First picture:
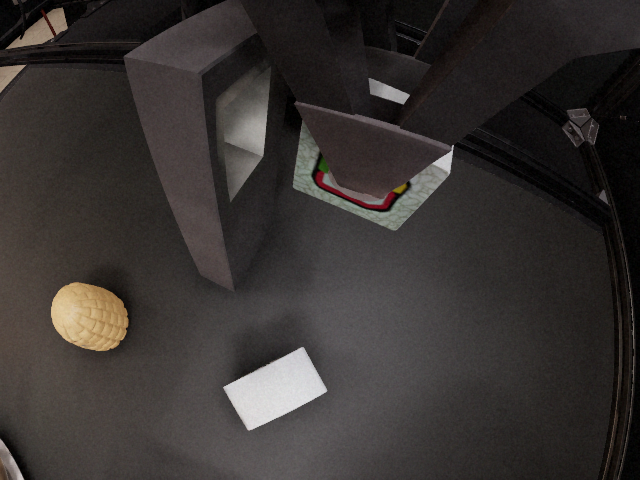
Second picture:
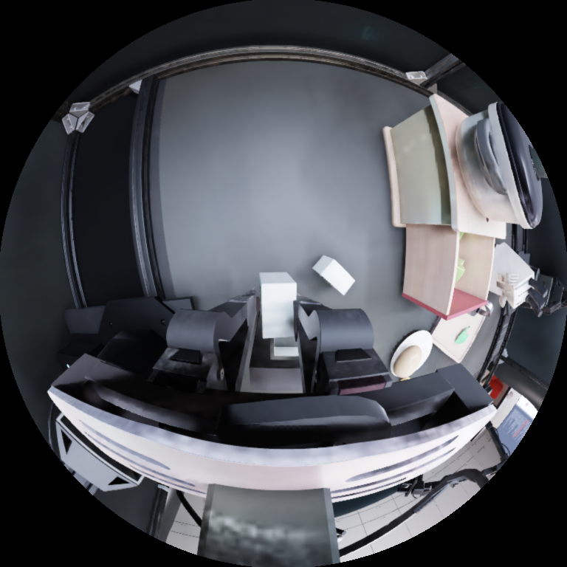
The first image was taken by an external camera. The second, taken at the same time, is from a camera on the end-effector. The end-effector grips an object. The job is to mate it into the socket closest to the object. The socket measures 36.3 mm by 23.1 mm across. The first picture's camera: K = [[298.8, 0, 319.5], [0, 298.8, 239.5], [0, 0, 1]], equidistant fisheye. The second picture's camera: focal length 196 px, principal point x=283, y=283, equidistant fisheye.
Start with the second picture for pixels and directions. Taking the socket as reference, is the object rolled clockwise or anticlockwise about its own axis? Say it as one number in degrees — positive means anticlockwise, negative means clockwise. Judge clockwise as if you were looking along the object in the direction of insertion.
7
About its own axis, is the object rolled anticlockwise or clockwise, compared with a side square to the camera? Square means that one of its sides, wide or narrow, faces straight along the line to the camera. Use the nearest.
Anticlockwise
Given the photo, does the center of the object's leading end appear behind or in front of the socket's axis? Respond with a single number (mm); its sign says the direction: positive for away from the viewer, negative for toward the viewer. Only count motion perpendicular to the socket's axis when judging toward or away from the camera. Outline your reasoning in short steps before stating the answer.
The second picture: leading end at x=275, y=326, socket at x=289, y=342
The first picture: leading end at x=310, y=129, socket at x=247, y=138
Let g be the gap along the axis, d the offset away from the second picture's camera, and s the offset to the right in the second picture
s ≈ -10.4 mm
In the second picture it looks 10.9 mm out along the axis: 0.85 g + 0.52 d + 0.02 s = 10.9
In the first picture it looks -9.1 mm across the axis (down is positive): 0.71 d + 0.7 s = -9.1
Solving: g = 14.6 mm, d = -2.6 mm
Answer: -2.6
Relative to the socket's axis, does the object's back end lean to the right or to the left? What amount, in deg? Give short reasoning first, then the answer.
Leading end at x=275, y=326
30 mm back along its center line: x=275, y=286
If it were straight, that would be at x=276, y=286
The difference has a component of 1.3 px to the left
At about 1.49 px/mm, that's 1.3 / 1.49 = 0.9 mm
Its back end leans asin(0.9 / 30) = 2° that way, so its leading end points to the right
Answer: 2 degrees left
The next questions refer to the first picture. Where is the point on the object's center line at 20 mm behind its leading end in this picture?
x=375, y=156
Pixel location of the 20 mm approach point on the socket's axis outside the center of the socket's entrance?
x=312, y=164
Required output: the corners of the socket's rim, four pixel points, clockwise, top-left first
x=221, y=110, x=272, y=64, x=263, y=155, x=229, y=204
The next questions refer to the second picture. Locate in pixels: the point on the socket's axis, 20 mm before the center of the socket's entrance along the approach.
x=290, y=318
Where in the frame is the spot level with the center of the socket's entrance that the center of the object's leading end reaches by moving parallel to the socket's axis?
x=275, y=343
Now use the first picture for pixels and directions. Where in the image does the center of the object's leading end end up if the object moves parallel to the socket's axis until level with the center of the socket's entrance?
x=265, y=112
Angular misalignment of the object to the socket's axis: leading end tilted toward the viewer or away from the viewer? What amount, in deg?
1 degree toward
